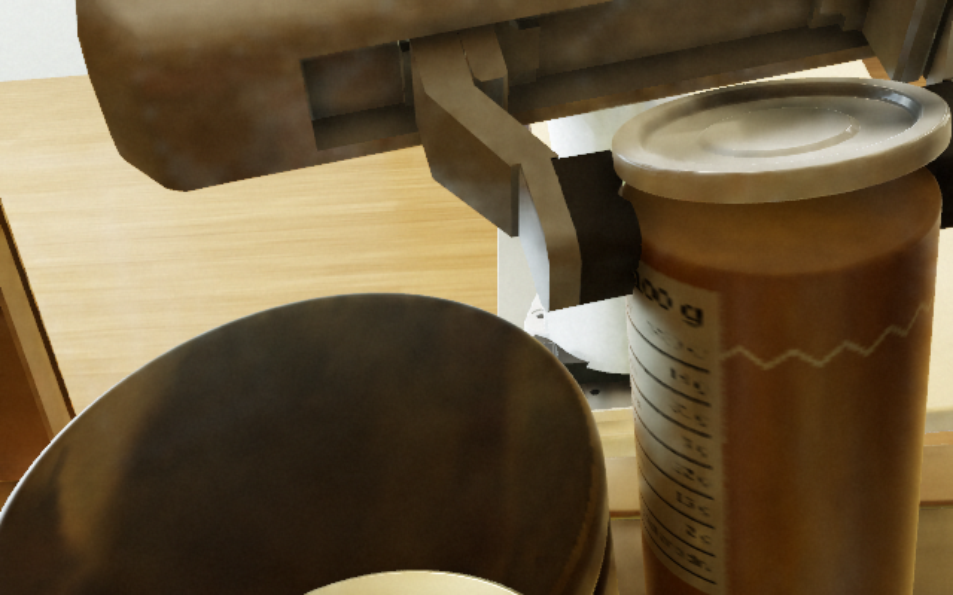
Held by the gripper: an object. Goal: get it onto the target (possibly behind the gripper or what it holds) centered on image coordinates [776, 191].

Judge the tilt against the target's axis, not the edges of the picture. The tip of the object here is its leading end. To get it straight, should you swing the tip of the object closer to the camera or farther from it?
farther
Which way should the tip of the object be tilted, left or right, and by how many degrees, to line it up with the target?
Left, 4 degrees
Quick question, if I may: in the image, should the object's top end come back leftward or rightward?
It should come back 4° rightward.
